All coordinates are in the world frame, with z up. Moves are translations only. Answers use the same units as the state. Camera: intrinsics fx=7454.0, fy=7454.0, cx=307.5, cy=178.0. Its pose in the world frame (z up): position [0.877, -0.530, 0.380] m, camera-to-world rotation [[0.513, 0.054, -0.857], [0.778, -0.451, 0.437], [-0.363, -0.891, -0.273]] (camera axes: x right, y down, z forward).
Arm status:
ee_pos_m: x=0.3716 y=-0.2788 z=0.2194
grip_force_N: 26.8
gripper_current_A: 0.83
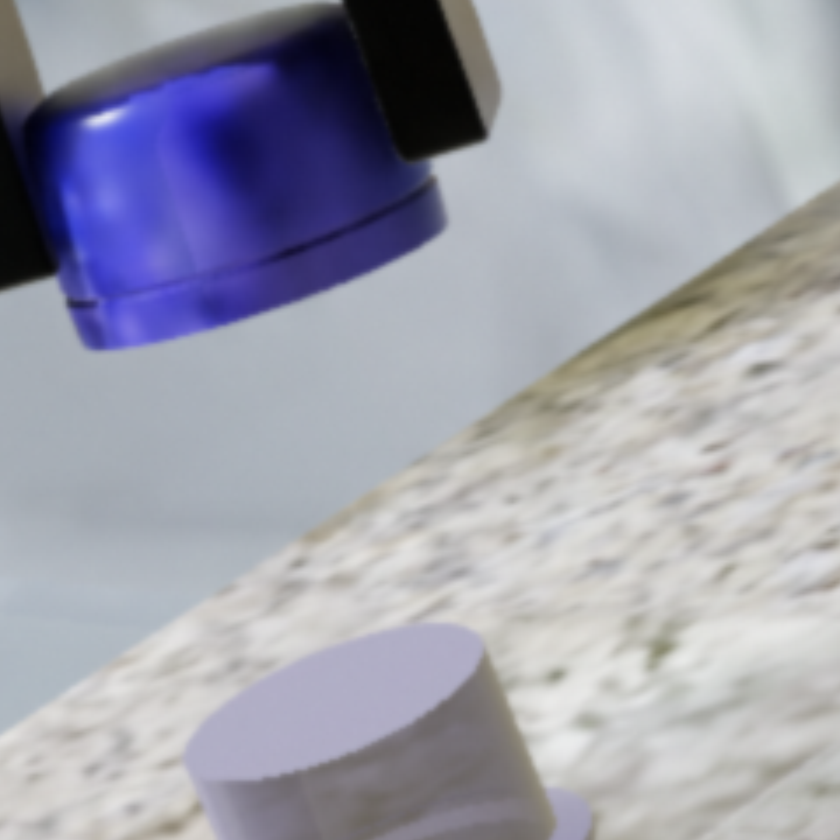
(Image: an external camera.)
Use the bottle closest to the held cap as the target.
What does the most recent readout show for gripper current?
0.83 A
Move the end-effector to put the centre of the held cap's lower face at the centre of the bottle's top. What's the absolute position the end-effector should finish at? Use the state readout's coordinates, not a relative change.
x=0.3661 y=-0.2847 z=0.1841
